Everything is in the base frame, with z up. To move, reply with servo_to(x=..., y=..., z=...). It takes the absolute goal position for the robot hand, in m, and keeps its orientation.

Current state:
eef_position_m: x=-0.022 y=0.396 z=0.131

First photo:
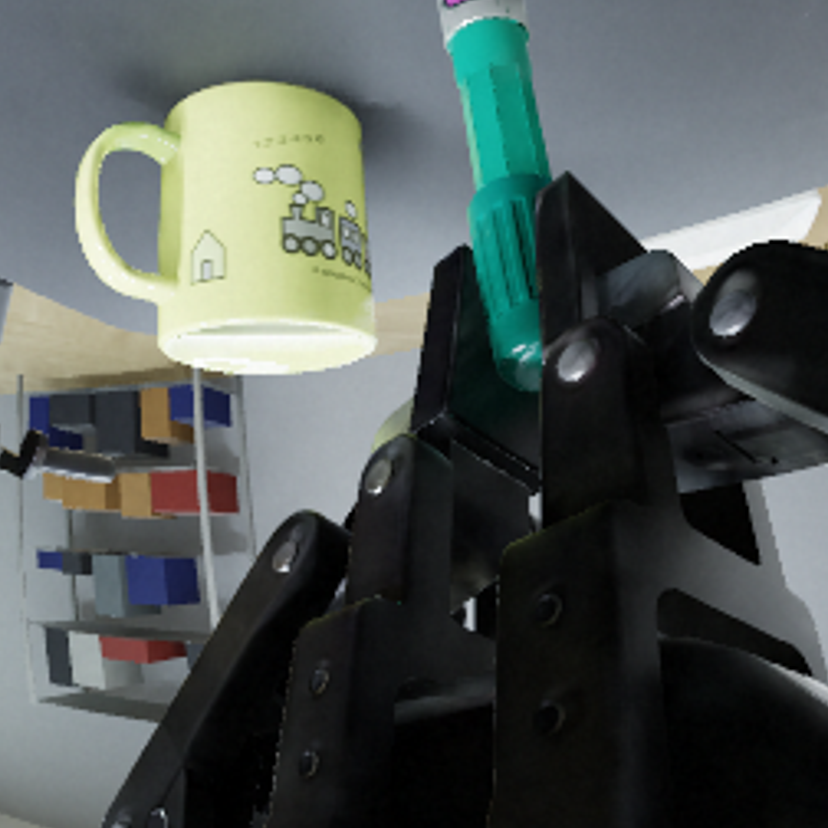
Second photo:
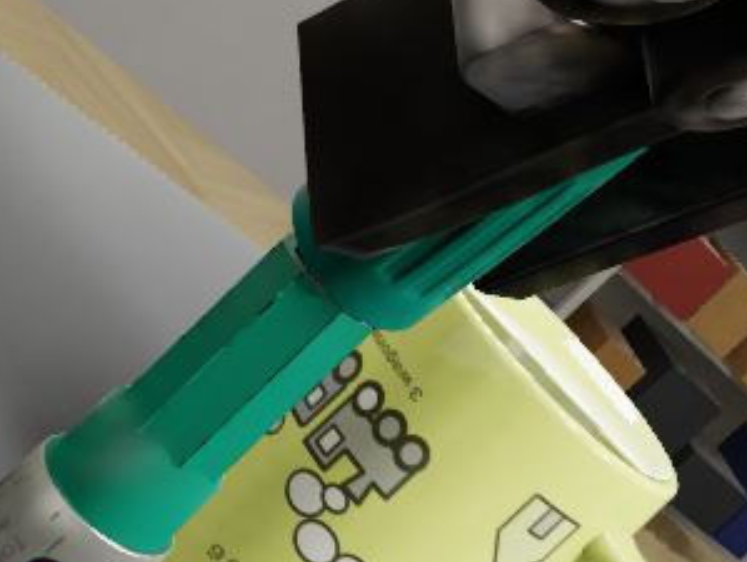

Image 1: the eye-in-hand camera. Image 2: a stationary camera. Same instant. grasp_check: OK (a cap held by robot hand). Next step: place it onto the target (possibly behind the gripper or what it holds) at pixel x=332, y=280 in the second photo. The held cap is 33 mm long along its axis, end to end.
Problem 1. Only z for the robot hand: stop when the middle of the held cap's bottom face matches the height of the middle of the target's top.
servo_to(x=-0.022, y=0.396, z=0.127)
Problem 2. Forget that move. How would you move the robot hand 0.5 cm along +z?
servo_to(x=-0.022, y=0.396, z=0.136)
